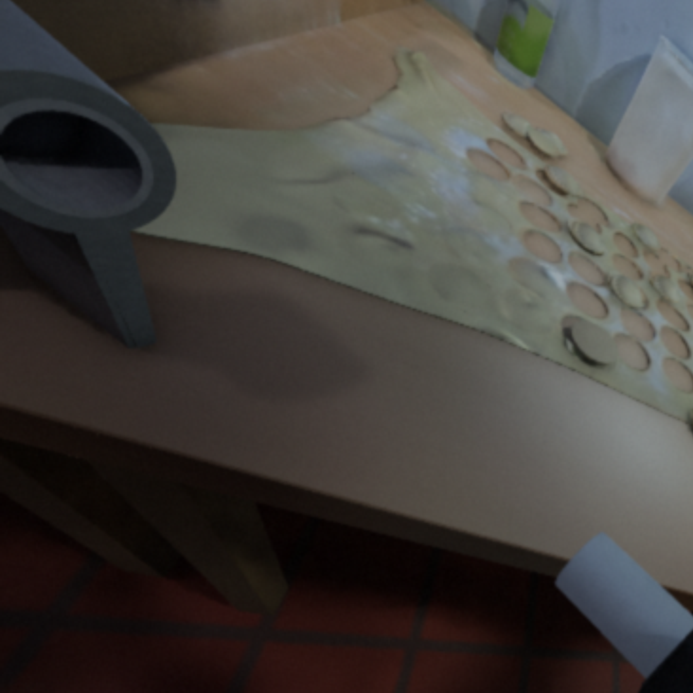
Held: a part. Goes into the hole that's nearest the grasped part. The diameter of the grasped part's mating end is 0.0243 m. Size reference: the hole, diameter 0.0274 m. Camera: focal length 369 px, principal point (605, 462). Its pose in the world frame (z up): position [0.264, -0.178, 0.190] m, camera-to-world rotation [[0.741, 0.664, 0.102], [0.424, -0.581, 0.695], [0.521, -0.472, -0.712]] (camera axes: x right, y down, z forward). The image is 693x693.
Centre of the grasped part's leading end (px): (579, 557)
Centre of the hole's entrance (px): (79, 164)
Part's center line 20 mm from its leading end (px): (622, 599)
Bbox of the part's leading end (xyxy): [554, 531, 603, 584]
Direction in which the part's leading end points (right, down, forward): [-0.73, -0.63, 0.27]
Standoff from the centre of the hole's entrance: 189.4 mm
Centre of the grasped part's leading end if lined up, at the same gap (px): (566, 574)
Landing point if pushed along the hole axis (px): (106, 154)

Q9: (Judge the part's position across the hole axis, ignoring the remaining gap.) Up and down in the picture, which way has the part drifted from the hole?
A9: Up

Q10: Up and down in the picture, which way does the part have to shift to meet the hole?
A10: Down

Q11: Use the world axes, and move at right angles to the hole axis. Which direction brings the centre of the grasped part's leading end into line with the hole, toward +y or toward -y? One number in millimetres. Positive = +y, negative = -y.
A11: -6.8

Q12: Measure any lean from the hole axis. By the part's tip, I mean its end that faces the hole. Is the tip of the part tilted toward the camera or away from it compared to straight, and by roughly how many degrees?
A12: Away from the camera, 21°

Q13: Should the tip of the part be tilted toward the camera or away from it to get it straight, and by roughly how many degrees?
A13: Toward the camera, 21°

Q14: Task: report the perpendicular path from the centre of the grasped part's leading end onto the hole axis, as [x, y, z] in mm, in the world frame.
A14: [0.0, -6.8, -2.7]

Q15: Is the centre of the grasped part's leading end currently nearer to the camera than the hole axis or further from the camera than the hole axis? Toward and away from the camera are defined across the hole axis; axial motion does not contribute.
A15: Further

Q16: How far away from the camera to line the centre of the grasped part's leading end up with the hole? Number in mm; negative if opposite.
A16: -0.9

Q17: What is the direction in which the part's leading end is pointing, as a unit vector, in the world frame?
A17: [-0.93, 0.24, -0.27]
